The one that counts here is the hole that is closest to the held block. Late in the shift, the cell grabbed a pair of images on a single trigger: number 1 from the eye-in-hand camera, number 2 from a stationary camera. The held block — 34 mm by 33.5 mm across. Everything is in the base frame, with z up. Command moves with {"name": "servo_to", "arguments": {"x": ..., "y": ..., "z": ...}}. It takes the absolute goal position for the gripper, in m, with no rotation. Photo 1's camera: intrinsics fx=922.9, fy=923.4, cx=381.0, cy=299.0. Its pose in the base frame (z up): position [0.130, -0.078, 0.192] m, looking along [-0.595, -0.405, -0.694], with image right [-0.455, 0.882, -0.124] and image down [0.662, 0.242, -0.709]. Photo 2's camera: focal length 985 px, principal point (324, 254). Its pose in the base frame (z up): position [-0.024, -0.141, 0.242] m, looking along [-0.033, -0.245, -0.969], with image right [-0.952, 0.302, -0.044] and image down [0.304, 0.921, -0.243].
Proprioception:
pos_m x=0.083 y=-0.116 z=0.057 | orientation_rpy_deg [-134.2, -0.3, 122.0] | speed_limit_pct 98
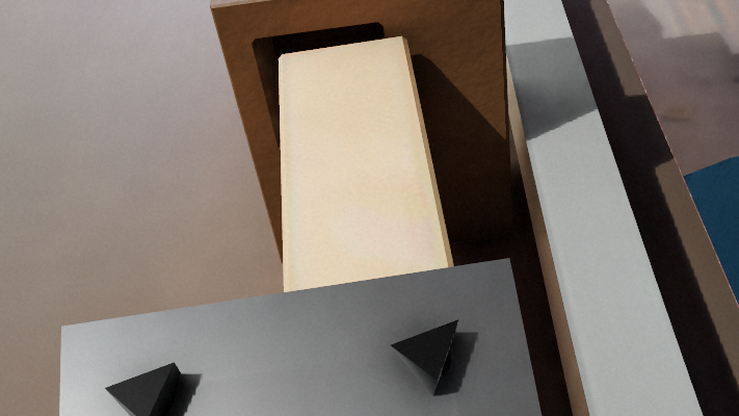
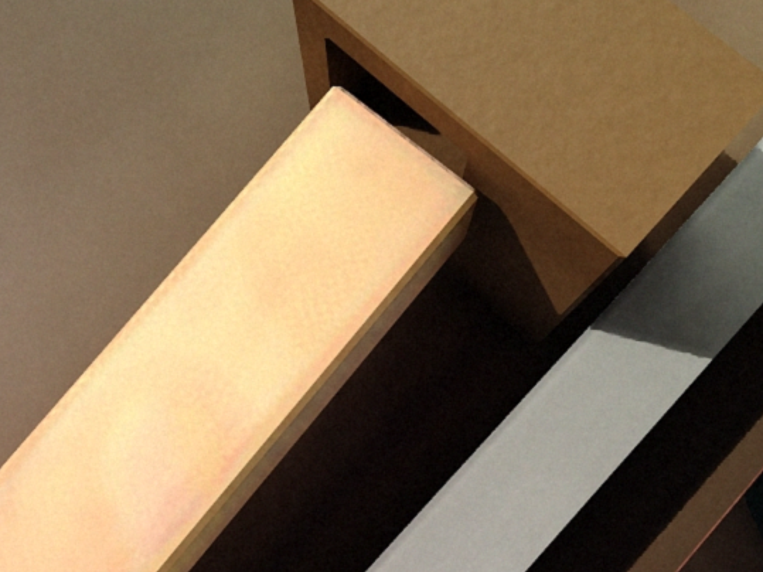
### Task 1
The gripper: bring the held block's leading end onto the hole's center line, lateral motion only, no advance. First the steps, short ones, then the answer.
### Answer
Now at x=0.083 y=-0.116 z=0.057
Move by x=0.003 y=-0.005 z=0.002
x: 0.083 + 0.003 = 0.086
y: -0.116 - 0.005 = -0.121
z: 0.057 + 0.002 = 0.059
So: {"name": "servo_to", "arguments": {"x": 0.086, "y": -0.121, "z": 0.059}}
